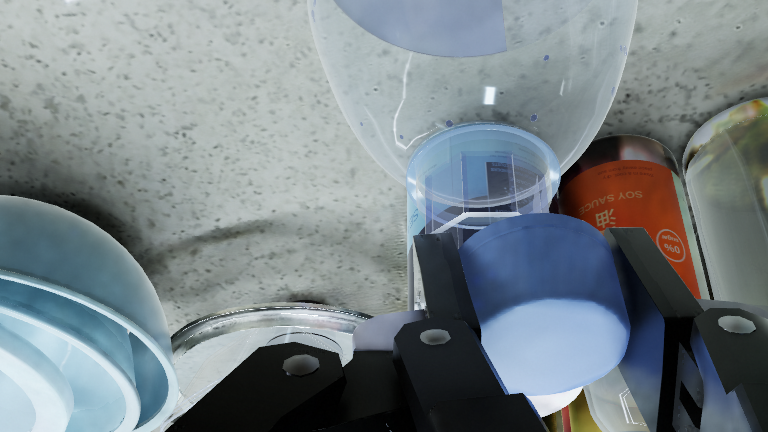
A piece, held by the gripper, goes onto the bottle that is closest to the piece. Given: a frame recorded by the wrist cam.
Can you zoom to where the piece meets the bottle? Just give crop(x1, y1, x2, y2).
crop(240, 92, 580, 432)
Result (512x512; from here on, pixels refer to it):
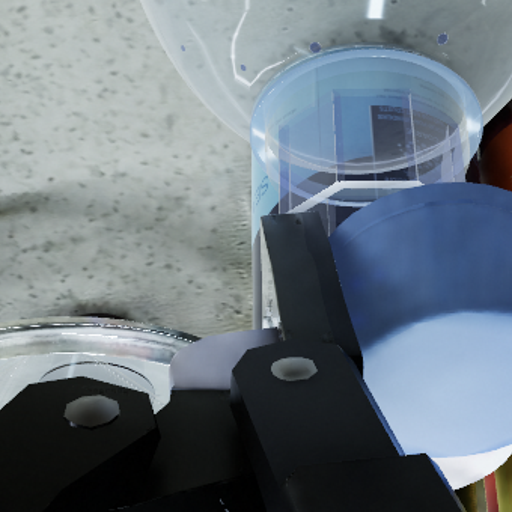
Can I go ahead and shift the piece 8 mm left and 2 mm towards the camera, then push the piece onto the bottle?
No. Swing the piece's back end 4° left and 5° away from the camera, pivoting on its leading end. Then make that move, and slide it straight on.
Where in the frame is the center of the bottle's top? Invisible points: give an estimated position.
(372, 239)
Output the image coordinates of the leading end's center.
(436, 266)
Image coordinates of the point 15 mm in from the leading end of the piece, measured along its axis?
(455, 364)
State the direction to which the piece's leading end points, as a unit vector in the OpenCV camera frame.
[-0.03, -0.71, 0.70]
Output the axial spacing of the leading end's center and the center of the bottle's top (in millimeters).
4 mm
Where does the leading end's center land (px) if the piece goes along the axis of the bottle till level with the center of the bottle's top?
(434, 243)
